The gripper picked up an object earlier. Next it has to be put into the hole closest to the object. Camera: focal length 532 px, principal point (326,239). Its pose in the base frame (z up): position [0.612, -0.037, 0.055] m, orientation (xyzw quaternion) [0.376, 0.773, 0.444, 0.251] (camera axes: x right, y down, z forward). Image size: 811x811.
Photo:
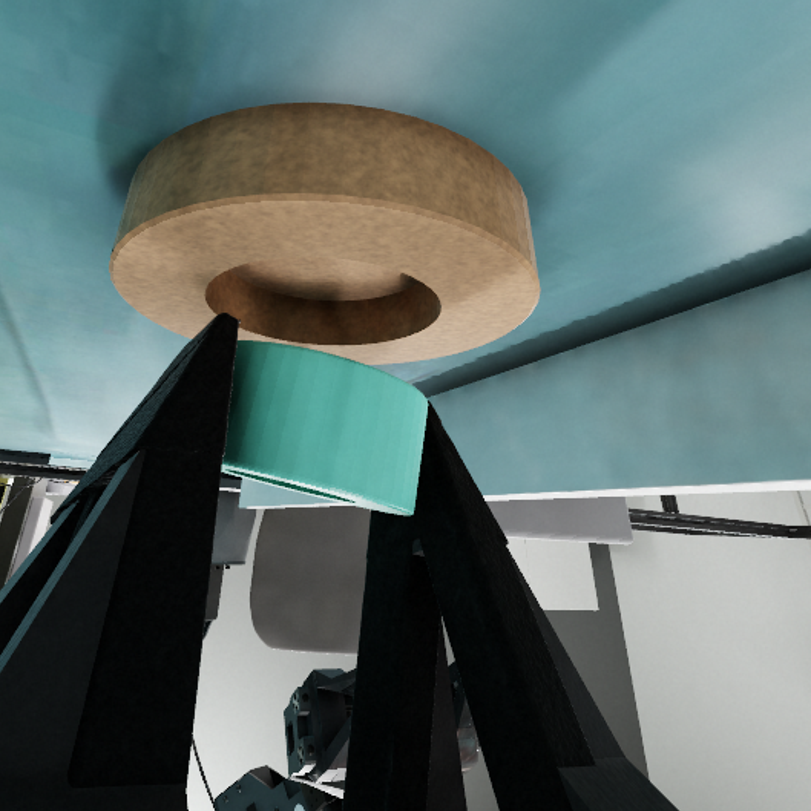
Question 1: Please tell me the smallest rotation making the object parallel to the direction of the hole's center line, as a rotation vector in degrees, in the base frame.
[-7, -6, 0]
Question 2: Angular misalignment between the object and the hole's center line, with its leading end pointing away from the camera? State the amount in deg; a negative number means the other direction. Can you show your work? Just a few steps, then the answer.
Leading end at (315,379)
10 mm back along its center line: (303,433)
If it were straight, that would be at (311,434)
The difference has a component of 0.2 px farther from the camera
At about 0.85 px/mm, that's 0.2 / 0.85 = 0.2 mm
Its back end leans asin(0.2 / 10) = 1° that way, so its leading end points closer to the camera
=> -1
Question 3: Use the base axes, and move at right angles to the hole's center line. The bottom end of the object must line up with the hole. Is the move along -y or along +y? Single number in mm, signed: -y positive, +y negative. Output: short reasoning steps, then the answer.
Move right ≈ 0.5 mm, along [-0.57, 0.82, 0.00]
Move farther from the camera ≈ -2.6 mm, along [0.82, 0.57, 0.00]
y: 0.5 × 0.82 + -2.6 × 0.57 = -1.1 mm
=> 1.1
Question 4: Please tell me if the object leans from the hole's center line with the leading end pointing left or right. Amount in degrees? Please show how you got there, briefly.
Leading end at (315,379)
10 mm back along its center line: (303,433)
If it were straight, that would be at (311,434)
The difference has a component of 9.0 px left
At about 5.47 px/mm, that's 9.0 / 5.47 = 1.6 mm
Its back end leans asin(1.6 / 10) = 9° that way, so its leading end points right
=> Right, 9 degrees
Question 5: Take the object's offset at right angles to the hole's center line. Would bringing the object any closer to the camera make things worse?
No
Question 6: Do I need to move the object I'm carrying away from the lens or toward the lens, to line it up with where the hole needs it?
I need to move it toward the lens.
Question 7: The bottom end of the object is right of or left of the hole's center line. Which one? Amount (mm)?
Left, 0.5 mm
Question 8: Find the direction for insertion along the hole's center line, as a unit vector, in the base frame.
[0.00, 0.00, -1.00]
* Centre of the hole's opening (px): (322,309)
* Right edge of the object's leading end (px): (426,405)
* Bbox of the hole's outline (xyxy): [205, 256, 441, 345]
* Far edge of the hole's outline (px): (320,344)
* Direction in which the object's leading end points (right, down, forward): [0.22, -0.86, 0.45]
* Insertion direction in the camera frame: [0.05, -0.88, 0.48]
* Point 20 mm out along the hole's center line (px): (316,413)
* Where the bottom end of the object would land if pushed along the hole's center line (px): (319,313)
